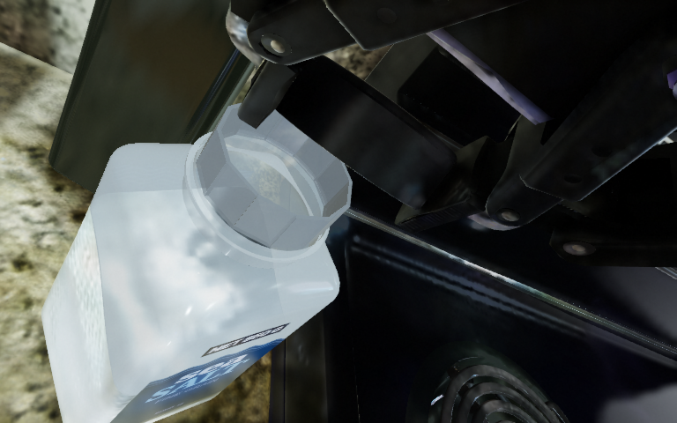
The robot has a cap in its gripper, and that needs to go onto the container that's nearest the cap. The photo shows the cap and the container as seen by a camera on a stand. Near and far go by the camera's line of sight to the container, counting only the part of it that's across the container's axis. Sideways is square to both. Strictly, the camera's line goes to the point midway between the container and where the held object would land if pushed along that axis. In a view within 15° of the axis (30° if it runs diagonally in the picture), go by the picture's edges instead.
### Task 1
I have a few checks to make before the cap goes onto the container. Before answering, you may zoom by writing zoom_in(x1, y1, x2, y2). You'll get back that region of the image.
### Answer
zoom_in(150, 60, 450, 360)
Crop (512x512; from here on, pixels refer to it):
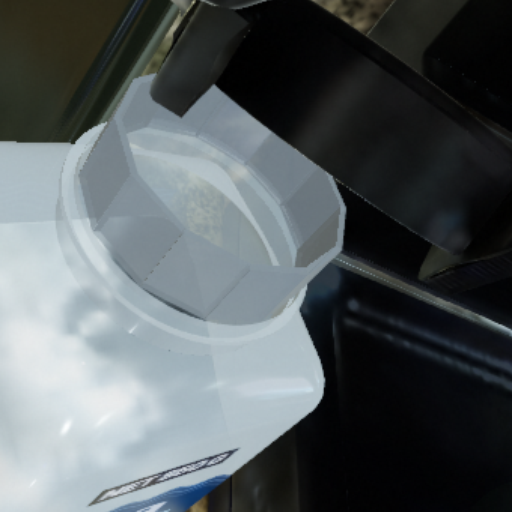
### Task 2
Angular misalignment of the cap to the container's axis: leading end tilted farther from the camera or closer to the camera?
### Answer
Closer
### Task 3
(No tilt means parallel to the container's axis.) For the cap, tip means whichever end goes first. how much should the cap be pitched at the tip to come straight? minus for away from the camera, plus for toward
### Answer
-27.7°
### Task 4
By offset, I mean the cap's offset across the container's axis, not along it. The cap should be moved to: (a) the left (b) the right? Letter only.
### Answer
a
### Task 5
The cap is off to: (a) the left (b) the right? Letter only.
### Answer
b
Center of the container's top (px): (240, 165)
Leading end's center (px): (334, 165)
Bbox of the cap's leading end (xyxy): [206, 74, 458, 256]
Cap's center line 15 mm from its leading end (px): (383, 95)
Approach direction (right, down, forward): [-0.57, 0.57, 0.59]
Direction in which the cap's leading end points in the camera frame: [-0.58, 0.80, 0.16]
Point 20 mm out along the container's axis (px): (300, 91)
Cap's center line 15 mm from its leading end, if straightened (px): (385, 108)
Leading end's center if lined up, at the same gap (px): (277, 119)
